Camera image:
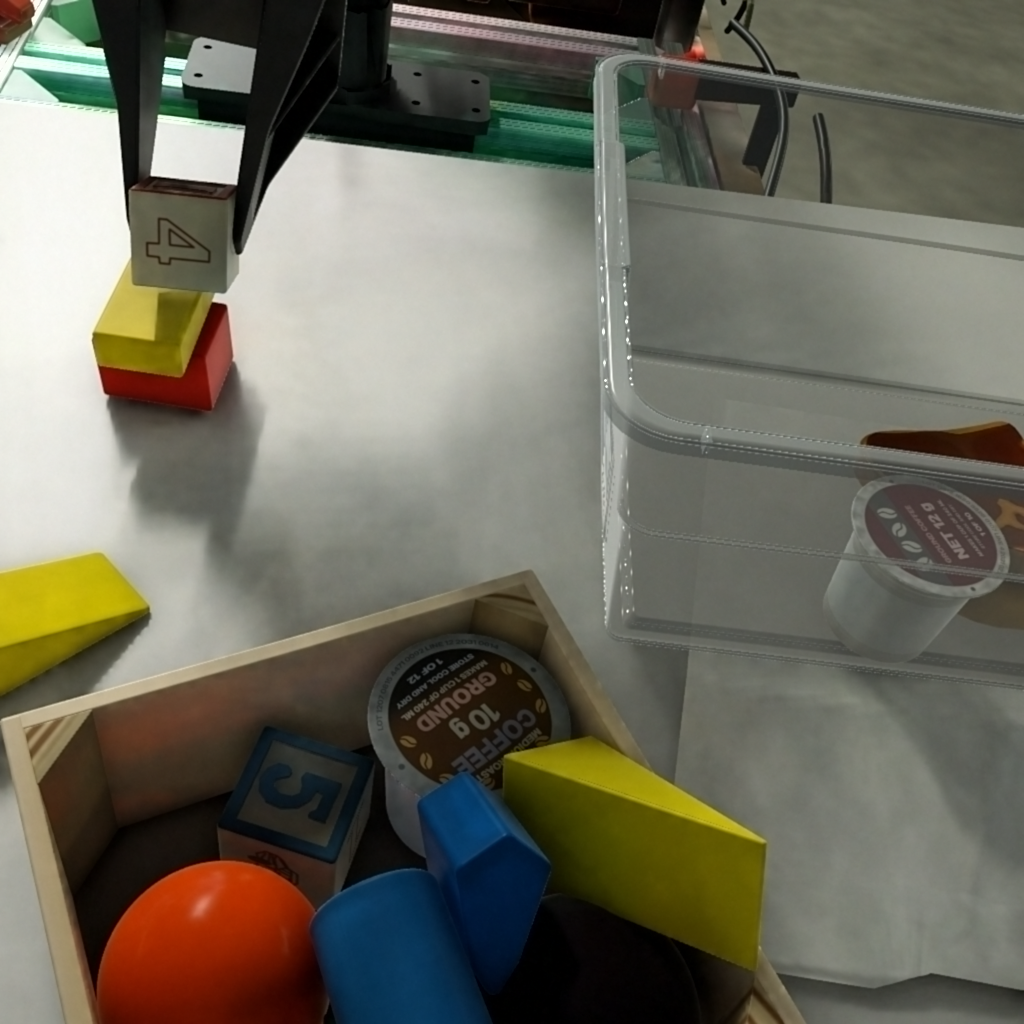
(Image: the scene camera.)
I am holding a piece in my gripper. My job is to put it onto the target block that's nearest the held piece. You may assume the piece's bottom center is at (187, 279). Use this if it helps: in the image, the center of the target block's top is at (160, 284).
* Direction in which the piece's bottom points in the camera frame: [-0.12, 0.90, 0.41]
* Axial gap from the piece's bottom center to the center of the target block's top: 10.9 mm
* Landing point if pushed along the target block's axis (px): (189, 306)
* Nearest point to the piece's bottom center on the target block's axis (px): (157, 257)

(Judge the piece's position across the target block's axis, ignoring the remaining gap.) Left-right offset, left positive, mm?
-9.0 mm

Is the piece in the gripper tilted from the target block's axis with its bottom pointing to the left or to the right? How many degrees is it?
5 deg left

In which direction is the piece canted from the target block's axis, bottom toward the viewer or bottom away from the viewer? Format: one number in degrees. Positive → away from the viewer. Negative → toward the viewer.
-22

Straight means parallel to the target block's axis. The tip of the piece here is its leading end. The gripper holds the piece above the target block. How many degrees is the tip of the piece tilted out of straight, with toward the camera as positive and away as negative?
+22°

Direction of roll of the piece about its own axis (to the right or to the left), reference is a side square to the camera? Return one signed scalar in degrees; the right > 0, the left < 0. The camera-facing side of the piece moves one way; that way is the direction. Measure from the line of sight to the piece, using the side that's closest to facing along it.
-10

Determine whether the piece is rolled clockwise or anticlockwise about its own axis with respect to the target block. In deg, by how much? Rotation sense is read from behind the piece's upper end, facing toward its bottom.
5 deg anticlockwise

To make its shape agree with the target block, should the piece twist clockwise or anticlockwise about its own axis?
Clockwise

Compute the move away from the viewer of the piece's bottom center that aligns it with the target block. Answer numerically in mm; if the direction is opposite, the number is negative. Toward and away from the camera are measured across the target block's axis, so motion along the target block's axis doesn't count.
12.8

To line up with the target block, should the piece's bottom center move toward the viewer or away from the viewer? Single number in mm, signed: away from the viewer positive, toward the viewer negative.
12.8
